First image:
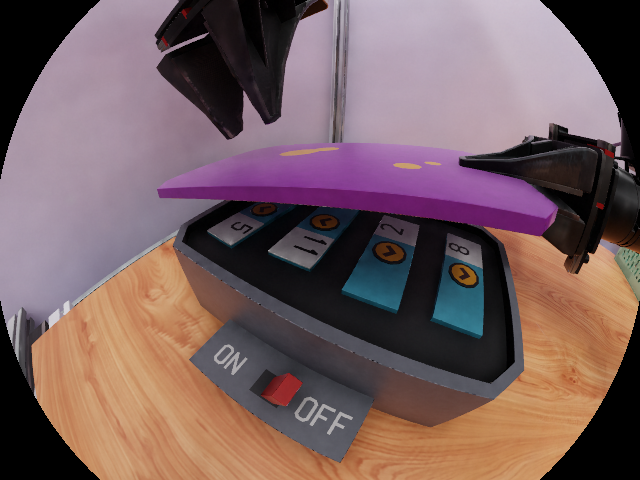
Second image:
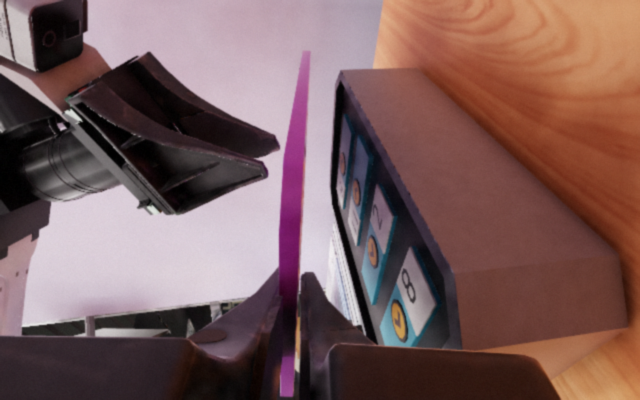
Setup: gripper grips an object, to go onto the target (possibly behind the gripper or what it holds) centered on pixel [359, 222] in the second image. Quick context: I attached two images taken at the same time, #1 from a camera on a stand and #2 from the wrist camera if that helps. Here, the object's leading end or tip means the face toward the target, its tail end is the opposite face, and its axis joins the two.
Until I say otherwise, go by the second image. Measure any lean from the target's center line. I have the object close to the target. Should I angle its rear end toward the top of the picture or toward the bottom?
Bottom
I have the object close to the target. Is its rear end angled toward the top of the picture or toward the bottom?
Top
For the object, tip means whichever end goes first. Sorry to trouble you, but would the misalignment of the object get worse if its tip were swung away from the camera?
No
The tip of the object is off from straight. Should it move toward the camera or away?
away
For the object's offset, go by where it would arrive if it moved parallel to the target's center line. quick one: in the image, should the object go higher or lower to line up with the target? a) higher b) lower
b
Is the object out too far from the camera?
Yes
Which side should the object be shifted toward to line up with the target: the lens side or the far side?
the lens side
